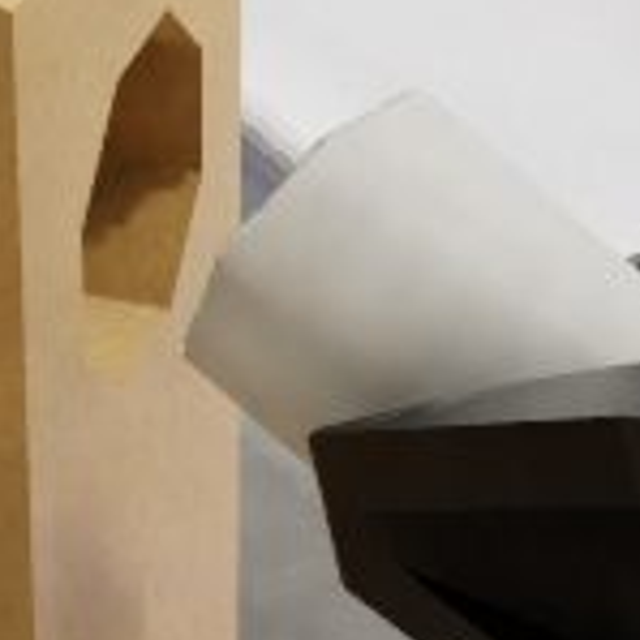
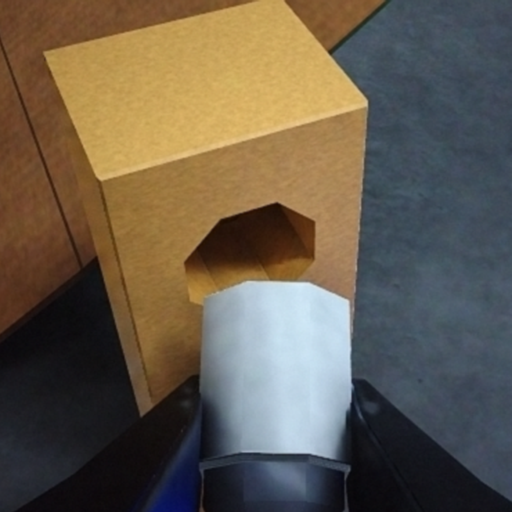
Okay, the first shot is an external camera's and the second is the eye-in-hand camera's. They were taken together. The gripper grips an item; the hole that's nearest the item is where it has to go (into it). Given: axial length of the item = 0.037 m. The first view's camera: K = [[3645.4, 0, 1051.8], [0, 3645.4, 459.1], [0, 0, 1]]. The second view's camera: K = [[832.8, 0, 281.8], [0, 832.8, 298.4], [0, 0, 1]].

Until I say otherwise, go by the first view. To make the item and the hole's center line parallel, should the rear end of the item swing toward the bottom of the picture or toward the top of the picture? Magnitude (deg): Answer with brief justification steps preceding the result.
Leading end at (314, 232)
10 mm back along its center line: (429, 332)
If it were straight, that would be at (468, 261)
The difference has a component of 76.1 px toward the bottom of the picture
At about 15.79 px/mm, that's 76.1 / 15.79 = 4.8 mm
Its rear end leans asin(4.8 / 10) = 29° that way, so its leading end points toward the top of the picture
So: Up, 29°
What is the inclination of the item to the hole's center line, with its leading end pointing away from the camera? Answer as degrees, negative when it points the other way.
9
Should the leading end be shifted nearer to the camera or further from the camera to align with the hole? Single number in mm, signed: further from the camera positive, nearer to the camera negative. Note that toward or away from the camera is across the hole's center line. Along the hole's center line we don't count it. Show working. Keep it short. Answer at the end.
The first view: leading end at (314, 232), hole at (145, 200)
The second view: leading end at (276, 307), hole at (252, 261)
Let g be the gap along the axis, d the offset away from the first view's camera, and s the offset downward in the first view
s ≈ 0.0 mm
In the first view it looks 10.6 mm out along the axis: 0.96 g + 0.27 d = 10.6
In the second view it looks -0.3 mm across the axis (right is positive): 0.62 d - 0.78 s = -0.3
Solving: g = 11.2 mm, d = -0.5 mm
So: 0.5
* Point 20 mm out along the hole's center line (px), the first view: (452, 257)
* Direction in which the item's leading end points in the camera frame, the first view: [-0.76, -0.63, 0.15]
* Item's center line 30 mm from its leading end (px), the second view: (273, 498)
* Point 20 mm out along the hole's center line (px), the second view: (300, 347)
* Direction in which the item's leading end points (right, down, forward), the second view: [0.01, -0.92, 0.38]
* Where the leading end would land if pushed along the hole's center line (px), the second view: (250, 261)
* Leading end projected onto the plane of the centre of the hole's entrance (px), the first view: (143, 201)
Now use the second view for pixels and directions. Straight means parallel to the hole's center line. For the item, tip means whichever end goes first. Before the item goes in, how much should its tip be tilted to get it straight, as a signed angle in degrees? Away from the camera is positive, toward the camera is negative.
+12°
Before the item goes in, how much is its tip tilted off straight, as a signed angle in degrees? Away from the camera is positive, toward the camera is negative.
-12°
